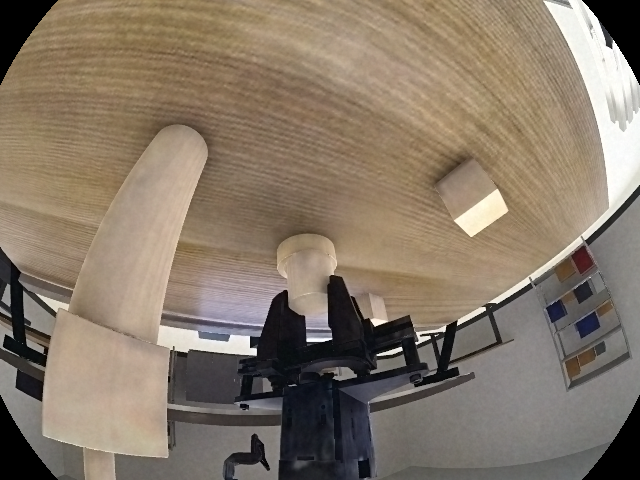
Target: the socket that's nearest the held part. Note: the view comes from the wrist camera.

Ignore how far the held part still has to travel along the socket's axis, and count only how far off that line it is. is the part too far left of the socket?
no

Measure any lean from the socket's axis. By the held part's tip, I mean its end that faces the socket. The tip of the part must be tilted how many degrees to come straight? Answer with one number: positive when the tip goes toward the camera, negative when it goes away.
+5.7°

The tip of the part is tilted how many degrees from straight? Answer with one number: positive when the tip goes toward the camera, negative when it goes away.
-5.7°

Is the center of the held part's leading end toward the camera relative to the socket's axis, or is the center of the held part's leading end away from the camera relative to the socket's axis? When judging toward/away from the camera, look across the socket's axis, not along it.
Toward

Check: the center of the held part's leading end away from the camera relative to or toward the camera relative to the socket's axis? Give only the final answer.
Toward

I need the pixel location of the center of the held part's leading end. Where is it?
(309, 263)

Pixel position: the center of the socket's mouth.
(307, 268)

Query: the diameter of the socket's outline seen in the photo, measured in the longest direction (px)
47 px

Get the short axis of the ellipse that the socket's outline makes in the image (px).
24 px

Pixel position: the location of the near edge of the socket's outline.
(305, 255)

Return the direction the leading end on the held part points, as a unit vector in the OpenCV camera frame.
[-0.11, -0.73, 0.67]

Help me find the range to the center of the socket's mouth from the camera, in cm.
17.2 cm

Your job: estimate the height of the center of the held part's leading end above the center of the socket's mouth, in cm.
0.32 cm

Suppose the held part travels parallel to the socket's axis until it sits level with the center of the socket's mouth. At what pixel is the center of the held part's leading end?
(308, 259)
